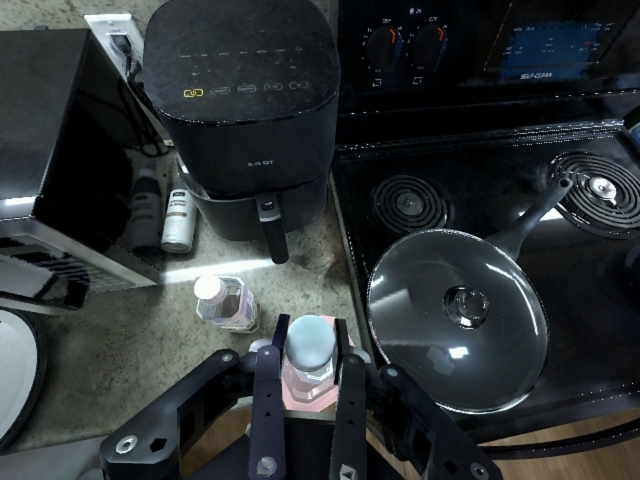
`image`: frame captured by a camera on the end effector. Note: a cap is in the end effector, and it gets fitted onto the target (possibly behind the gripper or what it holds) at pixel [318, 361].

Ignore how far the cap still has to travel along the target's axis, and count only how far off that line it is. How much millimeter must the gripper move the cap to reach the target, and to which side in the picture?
7.4 mm to the right
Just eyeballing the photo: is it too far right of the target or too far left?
It's too far left.
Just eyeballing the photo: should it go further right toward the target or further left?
It should go further right.
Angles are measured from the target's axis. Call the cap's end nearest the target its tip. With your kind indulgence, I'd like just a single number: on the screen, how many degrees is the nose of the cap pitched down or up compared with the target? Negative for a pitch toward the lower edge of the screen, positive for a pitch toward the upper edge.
-4.2°
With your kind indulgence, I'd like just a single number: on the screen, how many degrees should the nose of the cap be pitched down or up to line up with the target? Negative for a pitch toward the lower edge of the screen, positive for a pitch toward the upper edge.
+4.2°
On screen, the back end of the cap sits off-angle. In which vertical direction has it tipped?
Up
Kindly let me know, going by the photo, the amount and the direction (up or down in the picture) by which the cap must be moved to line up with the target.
Down, 9.1 mm
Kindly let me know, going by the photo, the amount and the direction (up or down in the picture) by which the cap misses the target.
Up, 9.1 mm
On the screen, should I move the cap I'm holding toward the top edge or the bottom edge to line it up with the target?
bottom
